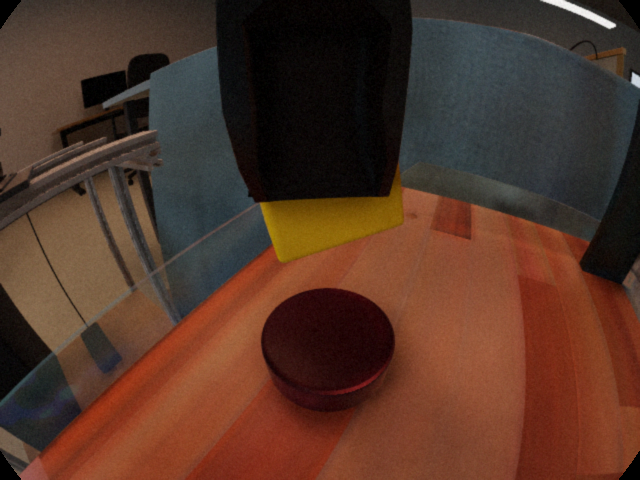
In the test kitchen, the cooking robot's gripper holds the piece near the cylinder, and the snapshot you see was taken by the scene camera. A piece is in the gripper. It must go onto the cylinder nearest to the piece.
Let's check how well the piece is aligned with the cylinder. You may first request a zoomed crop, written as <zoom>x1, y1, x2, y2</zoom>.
<zoom>240, 190, 530, 480</zoom>
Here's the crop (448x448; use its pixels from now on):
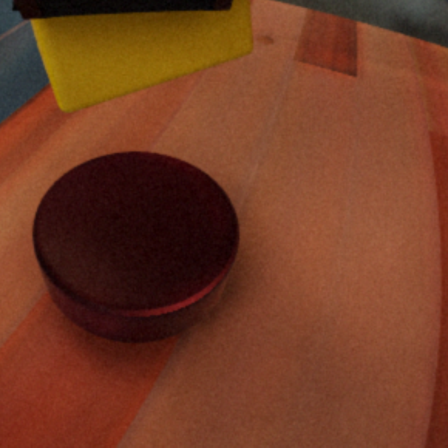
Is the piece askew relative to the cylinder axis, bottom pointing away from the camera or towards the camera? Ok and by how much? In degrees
8° towards
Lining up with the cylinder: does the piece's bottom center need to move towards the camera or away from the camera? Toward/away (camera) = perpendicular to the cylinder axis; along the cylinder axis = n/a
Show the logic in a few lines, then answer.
Bottom at (132, 51), cylinder at (136, 218)
Gap along the axis ≈ 33.0 mm
Pushed straight on, it lands at (132, 186)
Its miss has a component of 32.6 px away from the camera
Scale that way ≈ 3.7 px/mm
Offset = 32.6 / 3.7 = 8.8 mm
Final answer: Towards
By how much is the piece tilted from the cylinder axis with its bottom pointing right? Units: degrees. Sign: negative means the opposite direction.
11
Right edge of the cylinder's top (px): (239, 216)
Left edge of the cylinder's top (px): (33, 214)
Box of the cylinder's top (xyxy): [33, 148, 239, 313]
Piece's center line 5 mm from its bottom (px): (126, 22)
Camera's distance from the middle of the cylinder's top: 8.3 cm
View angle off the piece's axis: 69°
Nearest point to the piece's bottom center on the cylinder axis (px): (138, 81)
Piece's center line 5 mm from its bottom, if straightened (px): (132, 24)
